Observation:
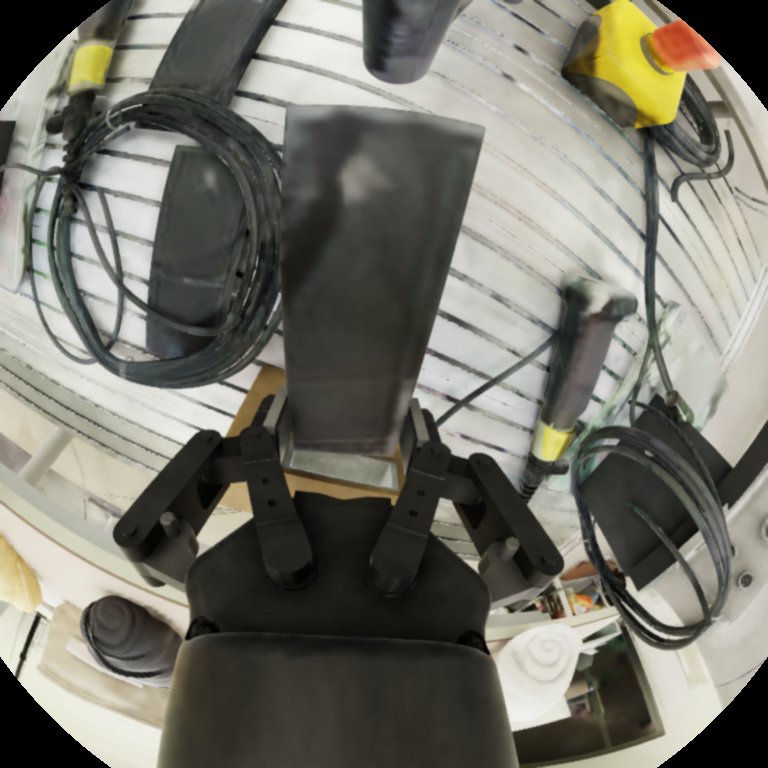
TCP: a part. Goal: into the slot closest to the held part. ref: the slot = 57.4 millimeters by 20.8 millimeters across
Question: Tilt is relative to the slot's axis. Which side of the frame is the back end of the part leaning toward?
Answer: Left

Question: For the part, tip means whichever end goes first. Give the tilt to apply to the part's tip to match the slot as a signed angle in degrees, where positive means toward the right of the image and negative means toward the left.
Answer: -9°

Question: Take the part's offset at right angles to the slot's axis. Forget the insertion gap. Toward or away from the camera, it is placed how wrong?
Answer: Too far away from the camera

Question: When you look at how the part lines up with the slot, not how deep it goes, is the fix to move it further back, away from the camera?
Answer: No

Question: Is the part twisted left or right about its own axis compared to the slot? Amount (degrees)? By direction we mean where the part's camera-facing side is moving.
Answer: 1 deg right

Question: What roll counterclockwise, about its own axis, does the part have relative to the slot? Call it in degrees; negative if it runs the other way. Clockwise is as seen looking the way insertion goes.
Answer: 1

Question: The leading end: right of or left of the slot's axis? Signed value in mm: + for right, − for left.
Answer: -3.8

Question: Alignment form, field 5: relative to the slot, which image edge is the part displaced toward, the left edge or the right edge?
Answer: Left edge

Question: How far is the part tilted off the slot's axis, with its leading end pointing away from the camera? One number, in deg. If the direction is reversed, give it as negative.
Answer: 17

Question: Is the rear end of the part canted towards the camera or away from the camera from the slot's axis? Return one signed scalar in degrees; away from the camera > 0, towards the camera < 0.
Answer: -17

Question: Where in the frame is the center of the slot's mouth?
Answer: (343, 465)

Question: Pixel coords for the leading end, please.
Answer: (344, 440)

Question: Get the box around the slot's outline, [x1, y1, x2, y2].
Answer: [289, 441, 393, 488]

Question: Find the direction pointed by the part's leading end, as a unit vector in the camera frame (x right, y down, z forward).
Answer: [-0.11, 0.71, 0.70]

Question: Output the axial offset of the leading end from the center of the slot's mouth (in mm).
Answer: 11.3

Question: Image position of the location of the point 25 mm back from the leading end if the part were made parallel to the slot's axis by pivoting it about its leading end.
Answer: (357, 404)

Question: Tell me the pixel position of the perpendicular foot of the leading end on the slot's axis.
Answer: (348, 451)

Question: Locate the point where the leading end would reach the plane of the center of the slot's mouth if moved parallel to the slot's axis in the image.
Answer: (339, 454)
